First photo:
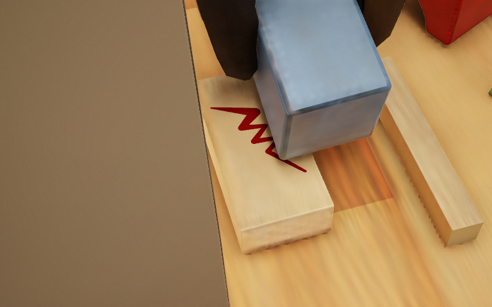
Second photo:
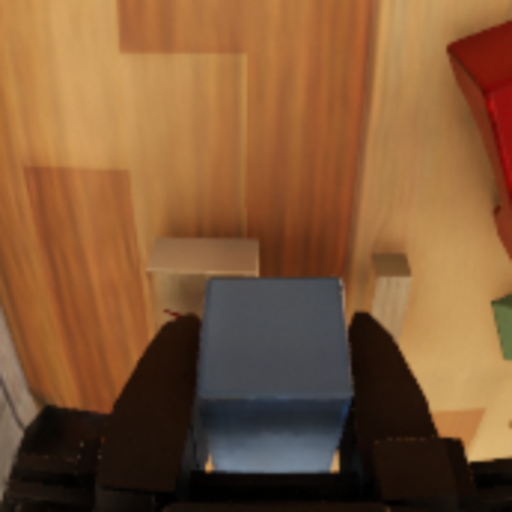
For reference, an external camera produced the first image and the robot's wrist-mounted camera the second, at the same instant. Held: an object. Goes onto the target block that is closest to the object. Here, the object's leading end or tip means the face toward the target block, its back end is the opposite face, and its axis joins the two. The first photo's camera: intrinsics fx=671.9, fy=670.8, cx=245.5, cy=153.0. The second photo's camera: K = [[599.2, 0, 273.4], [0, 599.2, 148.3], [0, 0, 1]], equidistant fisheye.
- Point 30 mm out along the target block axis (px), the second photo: (198, 440)
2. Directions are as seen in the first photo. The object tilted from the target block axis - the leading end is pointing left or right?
Left
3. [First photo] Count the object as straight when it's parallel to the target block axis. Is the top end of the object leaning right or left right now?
Right
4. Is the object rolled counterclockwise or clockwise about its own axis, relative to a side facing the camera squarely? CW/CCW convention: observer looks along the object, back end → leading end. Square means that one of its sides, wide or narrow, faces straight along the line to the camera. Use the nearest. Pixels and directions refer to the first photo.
Counterclockwise
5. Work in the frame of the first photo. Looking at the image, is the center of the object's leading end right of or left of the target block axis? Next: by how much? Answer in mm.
Right, 12.2 mm
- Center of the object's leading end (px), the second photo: (271, 343)
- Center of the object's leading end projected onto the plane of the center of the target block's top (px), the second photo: (272, 314)
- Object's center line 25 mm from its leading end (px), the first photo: (306, 21)
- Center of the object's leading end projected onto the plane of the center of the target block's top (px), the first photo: (295, 88)
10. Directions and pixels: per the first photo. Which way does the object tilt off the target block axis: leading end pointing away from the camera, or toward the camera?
Away
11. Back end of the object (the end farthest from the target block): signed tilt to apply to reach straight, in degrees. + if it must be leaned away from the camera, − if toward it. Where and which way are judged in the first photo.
14°
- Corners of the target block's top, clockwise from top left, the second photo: (144, 270), (258, 272), (260, 418), (169, 415)
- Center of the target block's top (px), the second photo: (208, 354)
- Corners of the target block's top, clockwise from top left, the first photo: (189, 80), (272, 60), (336, 205), (240, 232)
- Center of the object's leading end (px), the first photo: (296, 65)
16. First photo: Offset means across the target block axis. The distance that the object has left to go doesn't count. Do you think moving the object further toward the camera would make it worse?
No
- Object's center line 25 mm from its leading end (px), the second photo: (271, 436)
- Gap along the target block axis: 10.9 mm
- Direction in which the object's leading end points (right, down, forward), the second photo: [0.00, -0.66, 0.75]
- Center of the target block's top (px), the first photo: (257, 138)
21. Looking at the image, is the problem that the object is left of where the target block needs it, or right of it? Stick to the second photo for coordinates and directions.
It's right of it.
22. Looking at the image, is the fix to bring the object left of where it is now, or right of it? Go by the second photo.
The fix is to bring it left.
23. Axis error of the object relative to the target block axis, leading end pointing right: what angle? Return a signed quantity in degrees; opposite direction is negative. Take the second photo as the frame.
-1
